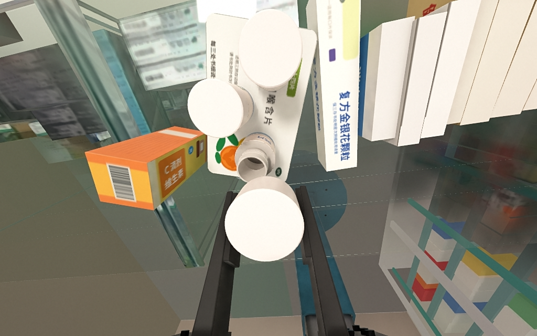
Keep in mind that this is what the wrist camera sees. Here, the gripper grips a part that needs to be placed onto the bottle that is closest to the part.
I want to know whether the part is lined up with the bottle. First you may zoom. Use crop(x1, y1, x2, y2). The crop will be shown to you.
crop(180, 120, 350, 290)
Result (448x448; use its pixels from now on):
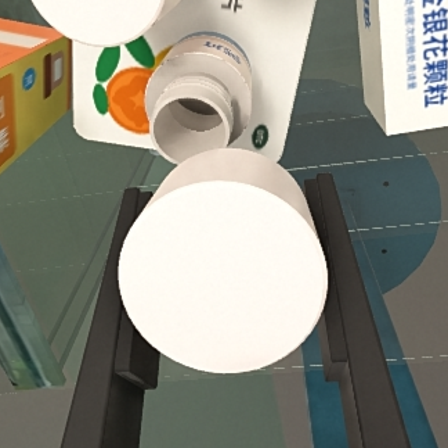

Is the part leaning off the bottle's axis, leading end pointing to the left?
no

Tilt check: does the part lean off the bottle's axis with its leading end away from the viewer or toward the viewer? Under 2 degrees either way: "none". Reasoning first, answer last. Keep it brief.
Leading end at (230, 225)
20 mm back along its center line: (223, 266)
If it were straight, that would be at (225, 285)
The difference has a component of 16.7 px toward the viewer
At about 3.71 px/mm, that's 16.7 / 3.71 = 4.5 mm
Its tail end leans asin(4.5 / 20) = 13° that way, so its leading end points away from the viewer
Answer: away

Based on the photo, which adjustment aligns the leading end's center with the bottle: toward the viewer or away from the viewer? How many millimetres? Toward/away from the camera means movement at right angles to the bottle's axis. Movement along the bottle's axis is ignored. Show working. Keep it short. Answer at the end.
Leading end at (230, 225), bottle at (189, 132)
Gap along the axis ≈ 35.6 mm
Pushed straight on, it lands at (235, 158)
Its miss has a component of 17.1 px away from the viewer
Scale that way ≈ 2.73 px/mm
Offset = 17.1 / 2.73 = 6.3 mm
Answer: 6.3 mm toward
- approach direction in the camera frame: [0.04, -0.41, 0.91]
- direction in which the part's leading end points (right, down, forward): [0.05, -0.19, 0.98]
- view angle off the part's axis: 24 degrees
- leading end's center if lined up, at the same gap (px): (169, 193)
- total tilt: 13 degrees
